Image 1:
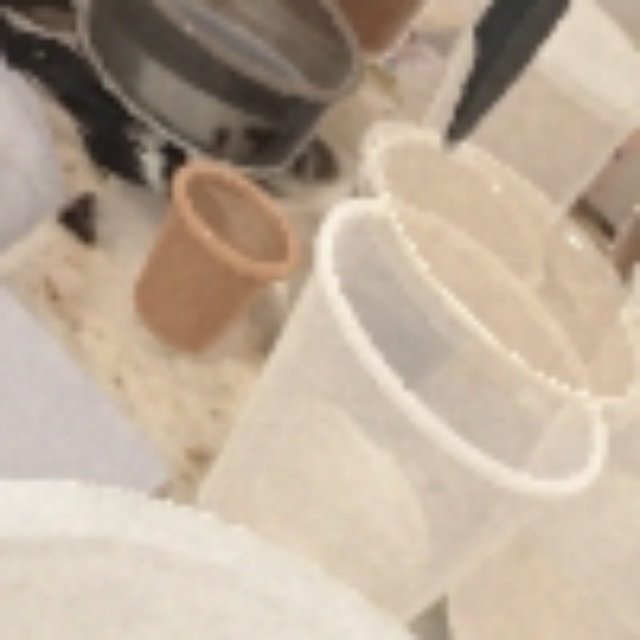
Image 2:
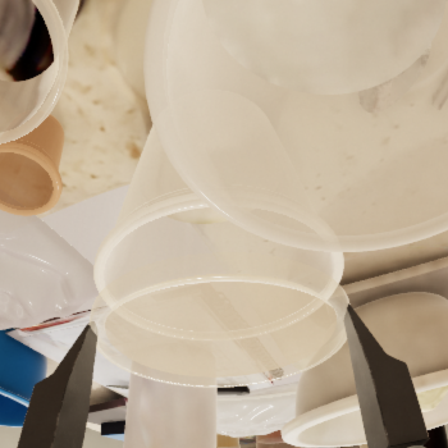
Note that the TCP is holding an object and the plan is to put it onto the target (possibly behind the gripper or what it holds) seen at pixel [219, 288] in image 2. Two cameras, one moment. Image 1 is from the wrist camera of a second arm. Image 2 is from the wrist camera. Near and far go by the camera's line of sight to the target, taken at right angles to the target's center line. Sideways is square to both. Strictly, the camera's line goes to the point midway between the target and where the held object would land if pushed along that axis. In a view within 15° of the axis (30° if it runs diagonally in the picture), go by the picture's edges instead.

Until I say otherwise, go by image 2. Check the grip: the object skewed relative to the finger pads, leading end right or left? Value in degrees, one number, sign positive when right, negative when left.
0
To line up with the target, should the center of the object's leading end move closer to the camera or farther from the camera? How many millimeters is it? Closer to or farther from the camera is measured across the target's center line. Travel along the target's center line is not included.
closer, 1 mm
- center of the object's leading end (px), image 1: [505, 282]
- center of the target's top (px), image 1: [470, 335]
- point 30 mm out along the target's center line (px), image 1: [526, 257]
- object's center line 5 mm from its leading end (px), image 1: [514, 269]
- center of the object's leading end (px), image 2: [221, 330]
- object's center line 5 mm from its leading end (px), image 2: [221, 341]
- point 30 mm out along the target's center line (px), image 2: [223, 351]
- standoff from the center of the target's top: 20 mm
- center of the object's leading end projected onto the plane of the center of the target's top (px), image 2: [219, 289]
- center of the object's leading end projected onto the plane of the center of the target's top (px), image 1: [467, 334]
